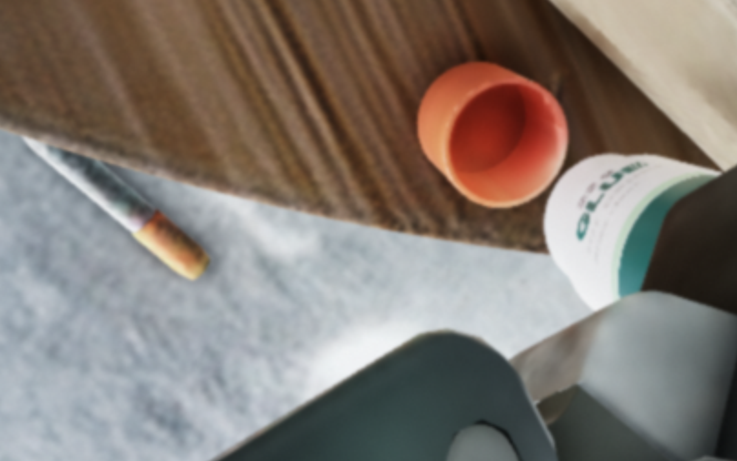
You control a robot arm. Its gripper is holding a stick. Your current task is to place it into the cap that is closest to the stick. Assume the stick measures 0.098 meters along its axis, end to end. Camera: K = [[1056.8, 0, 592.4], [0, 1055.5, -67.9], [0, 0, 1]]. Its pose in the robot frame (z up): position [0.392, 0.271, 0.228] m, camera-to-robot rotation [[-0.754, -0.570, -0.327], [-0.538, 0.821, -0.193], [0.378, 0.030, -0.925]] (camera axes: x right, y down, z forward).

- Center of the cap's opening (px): (507, 142)
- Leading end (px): (609, 221)
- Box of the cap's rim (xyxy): [449, 84, 562, 201]
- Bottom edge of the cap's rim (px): (507, 202)
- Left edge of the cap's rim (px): (448, 148)
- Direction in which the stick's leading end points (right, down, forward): [-0.26, 0.12, 0.96]

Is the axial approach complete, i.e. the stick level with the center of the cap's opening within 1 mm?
No
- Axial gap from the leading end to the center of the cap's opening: 32 mm
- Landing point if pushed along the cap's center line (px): (547, 176)

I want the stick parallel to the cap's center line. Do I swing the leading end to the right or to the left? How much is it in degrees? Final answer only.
7° left

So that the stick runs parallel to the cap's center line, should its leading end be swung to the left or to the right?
Left

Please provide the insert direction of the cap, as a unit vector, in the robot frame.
[0.00, 0.00, -1.00]

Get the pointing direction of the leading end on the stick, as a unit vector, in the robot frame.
[-0.18, 0.05, -0.98]

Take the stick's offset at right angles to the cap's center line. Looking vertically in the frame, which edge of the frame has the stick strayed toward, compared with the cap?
The bottom edge

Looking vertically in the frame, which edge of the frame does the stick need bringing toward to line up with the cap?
The top edge

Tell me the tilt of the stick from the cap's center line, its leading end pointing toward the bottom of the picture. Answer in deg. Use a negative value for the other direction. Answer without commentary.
+9

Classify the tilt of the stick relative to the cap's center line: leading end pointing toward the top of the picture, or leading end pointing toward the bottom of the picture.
Down

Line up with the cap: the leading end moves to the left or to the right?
Left

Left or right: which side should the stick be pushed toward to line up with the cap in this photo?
left

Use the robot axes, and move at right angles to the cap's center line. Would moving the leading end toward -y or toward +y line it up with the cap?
-y
